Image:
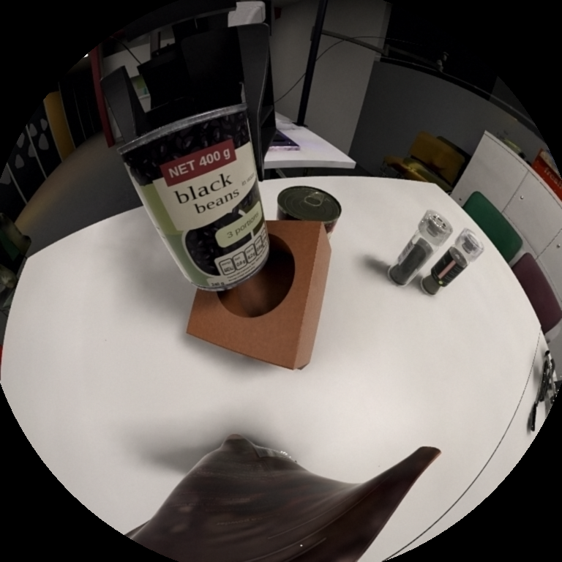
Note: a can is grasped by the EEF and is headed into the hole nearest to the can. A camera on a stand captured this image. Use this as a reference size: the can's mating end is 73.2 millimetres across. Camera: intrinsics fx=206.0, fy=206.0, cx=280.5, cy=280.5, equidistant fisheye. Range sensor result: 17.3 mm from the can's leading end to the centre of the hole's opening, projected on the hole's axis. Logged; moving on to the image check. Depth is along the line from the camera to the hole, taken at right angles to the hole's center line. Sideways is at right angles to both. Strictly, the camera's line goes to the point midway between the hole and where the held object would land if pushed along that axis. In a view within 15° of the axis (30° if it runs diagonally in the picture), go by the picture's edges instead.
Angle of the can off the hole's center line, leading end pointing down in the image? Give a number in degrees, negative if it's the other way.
+25
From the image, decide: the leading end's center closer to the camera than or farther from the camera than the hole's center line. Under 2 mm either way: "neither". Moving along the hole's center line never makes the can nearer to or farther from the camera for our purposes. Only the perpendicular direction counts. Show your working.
Leading end at (225, 255), hole at (251, 272)
Gap along the axis ≈ 17.3 mm
Pushed straight in, it lands at (236, 262)
Its miss has a component of 18.0 px farther from the camera
Scale that way ≈ 0.94 px/mm
Offset = 18.0 / 0.94 = 19.1 mm
So: Farther
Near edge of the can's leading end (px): (255, 274)
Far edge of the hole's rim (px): (224, 254)
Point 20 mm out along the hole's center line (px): (239, 264)
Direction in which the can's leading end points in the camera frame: [0.10, 0.62, 0.78]
